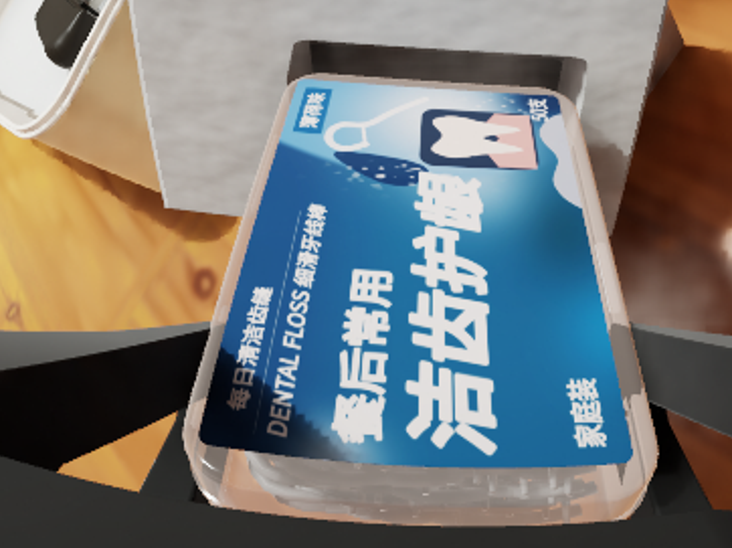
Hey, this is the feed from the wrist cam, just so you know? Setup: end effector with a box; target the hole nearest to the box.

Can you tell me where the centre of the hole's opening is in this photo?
(434, 115)

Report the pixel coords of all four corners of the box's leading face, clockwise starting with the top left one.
(306, 68), (554, 83), (535, 191), (311, 178)

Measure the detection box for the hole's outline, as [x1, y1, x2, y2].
[285, 38, 591, 179]

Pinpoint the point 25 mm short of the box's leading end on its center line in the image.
(424, 214)

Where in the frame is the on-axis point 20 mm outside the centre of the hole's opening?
(432, 175)

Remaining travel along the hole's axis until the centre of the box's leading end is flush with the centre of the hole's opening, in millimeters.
2 mm

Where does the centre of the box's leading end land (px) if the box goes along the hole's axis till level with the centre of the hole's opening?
(426, 130)

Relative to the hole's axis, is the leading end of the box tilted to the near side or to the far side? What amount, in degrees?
0 deg

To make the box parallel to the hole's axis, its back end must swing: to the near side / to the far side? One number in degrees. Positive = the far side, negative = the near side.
0

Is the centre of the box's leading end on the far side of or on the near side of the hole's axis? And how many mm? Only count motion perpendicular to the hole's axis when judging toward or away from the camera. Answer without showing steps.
4 mm to the far side

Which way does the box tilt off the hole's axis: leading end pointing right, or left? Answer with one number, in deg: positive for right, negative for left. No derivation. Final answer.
0

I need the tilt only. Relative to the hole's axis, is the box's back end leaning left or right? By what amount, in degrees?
0 deg

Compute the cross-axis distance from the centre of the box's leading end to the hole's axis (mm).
4
